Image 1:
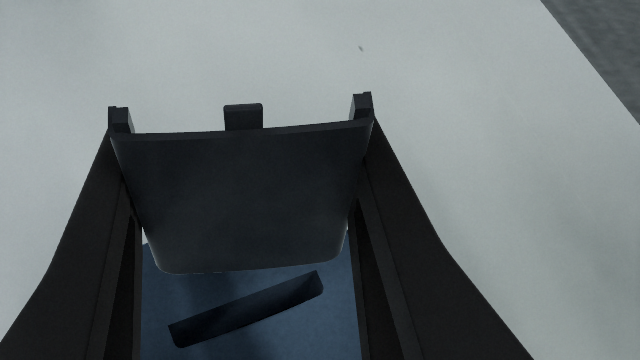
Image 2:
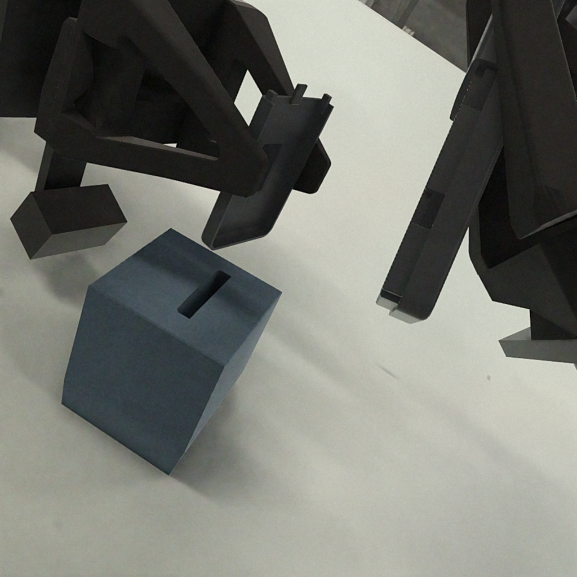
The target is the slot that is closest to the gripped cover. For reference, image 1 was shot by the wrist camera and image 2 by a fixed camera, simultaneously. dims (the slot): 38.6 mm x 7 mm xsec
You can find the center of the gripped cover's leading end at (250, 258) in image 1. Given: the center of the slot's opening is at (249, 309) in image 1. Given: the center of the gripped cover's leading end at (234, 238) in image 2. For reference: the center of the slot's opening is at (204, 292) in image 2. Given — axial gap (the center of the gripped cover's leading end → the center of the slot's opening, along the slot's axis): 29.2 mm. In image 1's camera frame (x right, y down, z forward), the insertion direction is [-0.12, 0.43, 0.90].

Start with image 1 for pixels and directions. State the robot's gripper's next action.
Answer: Swing the gripped cover's back end 3 deg right, pivoting on its leading end. Roll it 17 deg counterclockwise, as seen from its back end. Shift the gripped cover 1.2 mm right and 2.7 mm toward the camera. Then slide it straight in.
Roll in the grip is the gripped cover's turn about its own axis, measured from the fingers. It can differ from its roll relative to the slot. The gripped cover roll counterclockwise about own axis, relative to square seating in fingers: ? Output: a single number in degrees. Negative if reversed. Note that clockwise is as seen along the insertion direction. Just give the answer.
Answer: 1
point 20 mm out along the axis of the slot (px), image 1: (252, 284)
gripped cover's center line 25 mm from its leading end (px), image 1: (247, 209)
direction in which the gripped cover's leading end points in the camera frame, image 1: [-0.06, 0.44, 0.90]
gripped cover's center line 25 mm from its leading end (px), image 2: (260, 183)
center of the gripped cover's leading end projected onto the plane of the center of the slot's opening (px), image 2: (210, 295)
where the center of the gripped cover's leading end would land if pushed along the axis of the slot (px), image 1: (245, 298)
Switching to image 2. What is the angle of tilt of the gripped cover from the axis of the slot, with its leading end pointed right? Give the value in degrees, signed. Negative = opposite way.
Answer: -3
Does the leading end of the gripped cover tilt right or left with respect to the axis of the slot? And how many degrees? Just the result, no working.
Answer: left, 3 deg
